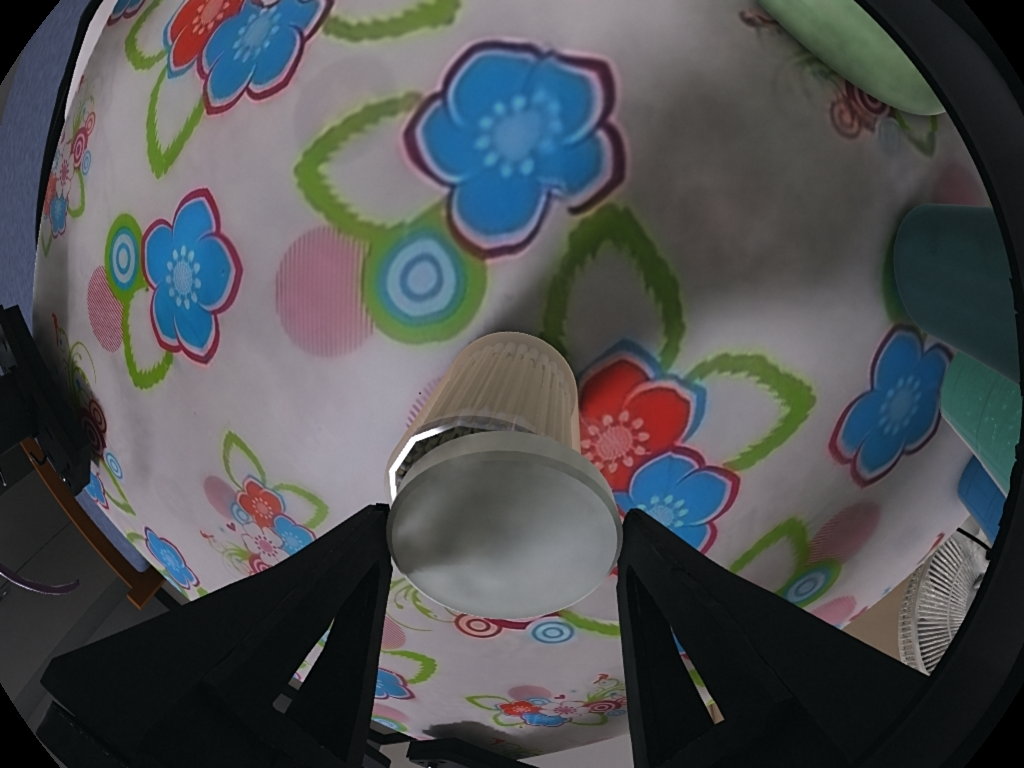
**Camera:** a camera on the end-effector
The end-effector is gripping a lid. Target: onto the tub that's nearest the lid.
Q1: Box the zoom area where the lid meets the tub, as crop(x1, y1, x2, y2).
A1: crop(310, 200, 790, 680)
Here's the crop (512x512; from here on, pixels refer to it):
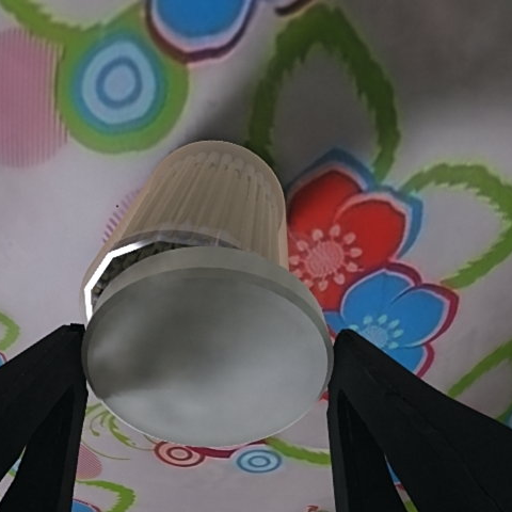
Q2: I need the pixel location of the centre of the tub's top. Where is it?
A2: (181,327)
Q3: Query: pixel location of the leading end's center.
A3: (208,350)
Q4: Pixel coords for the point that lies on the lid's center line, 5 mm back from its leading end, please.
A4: (208,365)
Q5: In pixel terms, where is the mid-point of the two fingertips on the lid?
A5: (207,352)
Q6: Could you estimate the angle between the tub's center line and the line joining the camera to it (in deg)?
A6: 40.9
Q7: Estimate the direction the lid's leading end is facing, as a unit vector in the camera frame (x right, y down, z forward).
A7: [0.00, -0.37, 0.93]
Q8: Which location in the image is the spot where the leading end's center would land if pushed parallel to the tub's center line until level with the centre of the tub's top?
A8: (212,331)
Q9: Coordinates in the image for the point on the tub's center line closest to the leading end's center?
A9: (176,345)
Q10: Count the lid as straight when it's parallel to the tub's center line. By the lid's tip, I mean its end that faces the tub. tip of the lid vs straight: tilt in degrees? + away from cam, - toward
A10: +1.7°
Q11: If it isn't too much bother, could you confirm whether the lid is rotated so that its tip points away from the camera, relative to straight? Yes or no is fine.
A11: Yes
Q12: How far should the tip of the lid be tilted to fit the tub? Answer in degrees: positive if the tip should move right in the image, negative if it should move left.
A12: +6.4°
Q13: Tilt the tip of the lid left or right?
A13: Right
